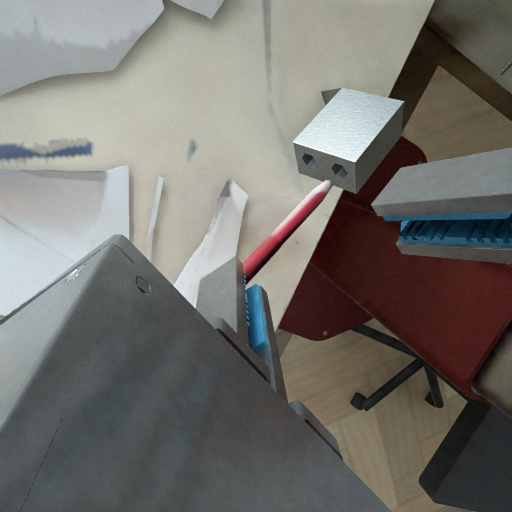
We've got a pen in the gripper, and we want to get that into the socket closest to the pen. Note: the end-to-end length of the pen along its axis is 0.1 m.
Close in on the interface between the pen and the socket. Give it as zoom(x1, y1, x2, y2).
zoom(280, 150, 380, 250)
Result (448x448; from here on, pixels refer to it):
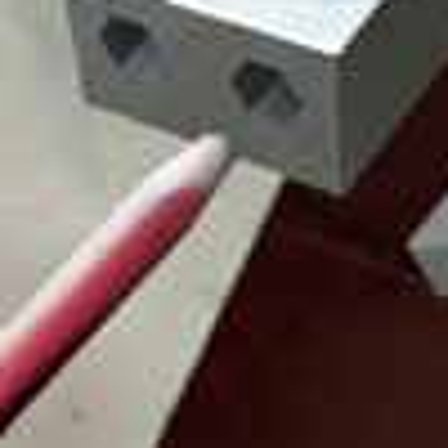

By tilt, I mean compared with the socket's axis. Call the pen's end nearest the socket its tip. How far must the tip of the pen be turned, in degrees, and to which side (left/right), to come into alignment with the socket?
3 degrees, left

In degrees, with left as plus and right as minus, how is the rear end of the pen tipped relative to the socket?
+3°
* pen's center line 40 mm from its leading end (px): [35, 348]
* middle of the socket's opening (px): [265, 93]
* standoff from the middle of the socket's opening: 8.8 mm

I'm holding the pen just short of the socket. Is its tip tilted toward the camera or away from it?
Toward the camera.

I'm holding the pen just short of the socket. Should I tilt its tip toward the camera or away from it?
Away from the camera.
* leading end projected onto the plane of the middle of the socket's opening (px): [267, 93]
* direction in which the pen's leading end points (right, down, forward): [0.65, -0.69, 0.31]
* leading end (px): [231, 138]
